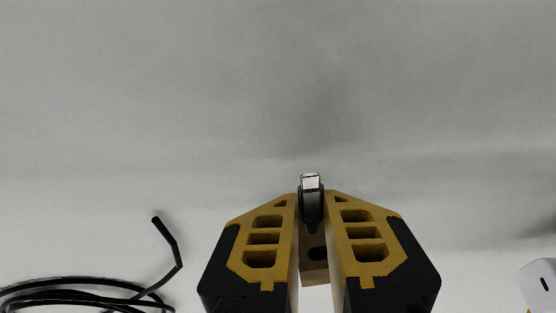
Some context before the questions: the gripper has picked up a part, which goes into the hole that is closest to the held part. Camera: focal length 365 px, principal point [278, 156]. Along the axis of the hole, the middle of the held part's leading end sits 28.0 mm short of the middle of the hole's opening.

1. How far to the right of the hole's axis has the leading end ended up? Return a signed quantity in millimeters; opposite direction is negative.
-3
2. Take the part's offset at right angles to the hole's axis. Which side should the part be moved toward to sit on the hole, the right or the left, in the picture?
right
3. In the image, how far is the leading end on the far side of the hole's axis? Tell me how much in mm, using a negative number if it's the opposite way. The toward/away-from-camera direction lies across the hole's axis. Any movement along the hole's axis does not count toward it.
-1
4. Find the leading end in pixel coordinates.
[312, 230]
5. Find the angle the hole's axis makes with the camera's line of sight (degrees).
22 degrees
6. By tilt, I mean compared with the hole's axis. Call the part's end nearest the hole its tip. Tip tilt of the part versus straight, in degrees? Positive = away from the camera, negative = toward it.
-16°
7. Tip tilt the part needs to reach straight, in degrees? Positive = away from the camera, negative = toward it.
+16°
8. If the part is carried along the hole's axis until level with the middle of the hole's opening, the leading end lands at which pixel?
[314, 254]
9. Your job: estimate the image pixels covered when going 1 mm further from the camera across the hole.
1.8
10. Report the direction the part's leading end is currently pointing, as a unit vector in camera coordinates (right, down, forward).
[0.08, 0.80, 0.60]
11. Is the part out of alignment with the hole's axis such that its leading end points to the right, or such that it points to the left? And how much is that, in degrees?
left, 2 degrees
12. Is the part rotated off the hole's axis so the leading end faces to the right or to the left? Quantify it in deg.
left, 2 degrees
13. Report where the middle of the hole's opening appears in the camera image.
[320, 253]
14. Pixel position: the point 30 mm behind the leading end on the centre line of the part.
[310, 182]
